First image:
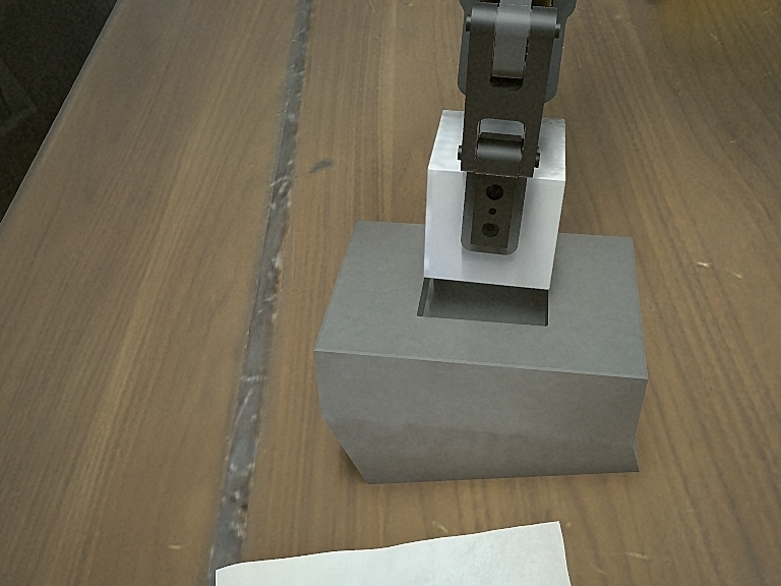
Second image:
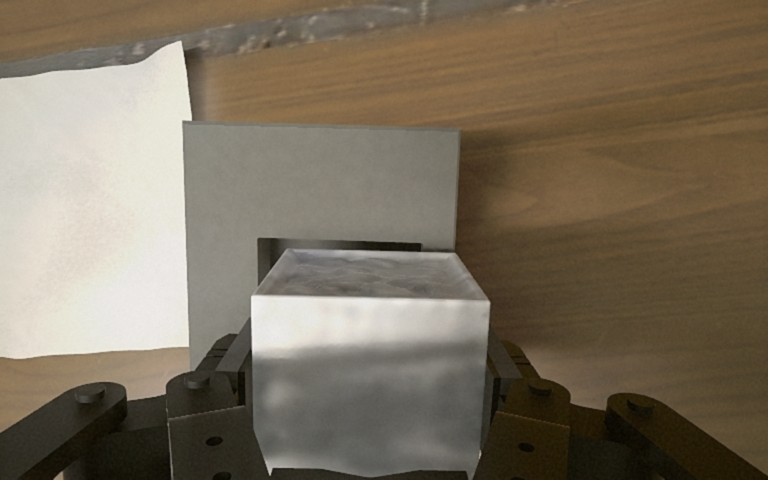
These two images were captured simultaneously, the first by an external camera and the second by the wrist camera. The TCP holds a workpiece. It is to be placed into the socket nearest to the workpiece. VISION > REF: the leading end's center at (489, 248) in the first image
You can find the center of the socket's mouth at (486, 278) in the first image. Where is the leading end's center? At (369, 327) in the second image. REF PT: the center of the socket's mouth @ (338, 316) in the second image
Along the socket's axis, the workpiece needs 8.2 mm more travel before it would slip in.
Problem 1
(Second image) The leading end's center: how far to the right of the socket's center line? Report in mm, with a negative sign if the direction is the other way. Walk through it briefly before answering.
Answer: Leading end at (369, 327), socket at (338, 316)
Gap along the axis ≈ 8.2 mm
Pushed straight in, it lands at (371, 319)
Its miss has a component of 31.7 px to the right
Scale that way ≈ 2.93 px/mm
Offset = 31.7 / 2.93 = 10.8 mm
So: 10.8
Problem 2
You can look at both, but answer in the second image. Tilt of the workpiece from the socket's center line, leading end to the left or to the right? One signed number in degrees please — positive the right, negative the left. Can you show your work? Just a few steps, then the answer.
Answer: Leading end at (369, 327)
50 mm back along its center line: (368, 402)
If it were straight, that would be at (356, 395)
The difference has a component of 13.7 px to the right
At about 4.28 px/mm, that's 13.7 / 4.28 = 3.2 mm
Its tail end leans asin(3.2 / 50) = 4° that way, so its leading end points to the left
So: -4
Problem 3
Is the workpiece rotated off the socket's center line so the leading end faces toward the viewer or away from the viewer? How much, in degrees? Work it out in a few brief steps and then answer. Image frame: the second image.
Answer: Leading end at (369, 327)
50 mm back along its center line: (368, 402)
If it were straight, that would be at (356, 395)
The difference has a component of 3.5 px away from the viewer
At about 4.02 px/mm, that's 3.5 / 4.02 = 0.9 mm
Its tail end leans asin(0.9 / 50) = 1° that way, so its leading end points toward the viewer
So: Toward, 1°
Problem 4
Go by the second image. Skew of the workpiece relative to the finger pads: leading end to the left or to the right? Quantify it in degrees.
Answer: 0°
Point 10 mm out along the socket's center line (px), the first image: (487, 260)
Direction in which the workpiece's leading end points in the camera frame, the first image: [-0.01, 0.80, 0.59]
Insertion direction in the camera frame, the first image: [0.03, 0.77, 0.64]
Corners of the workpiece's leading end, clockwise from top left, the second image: (286, 247), (456, 252), (447, 401), (286, 398)
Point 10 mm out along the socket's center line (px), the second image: (335, 326)
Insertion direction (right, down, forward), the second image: [0.03, -0.16, 0.99]
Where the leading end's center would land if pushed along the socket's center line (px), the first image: (489, 263)
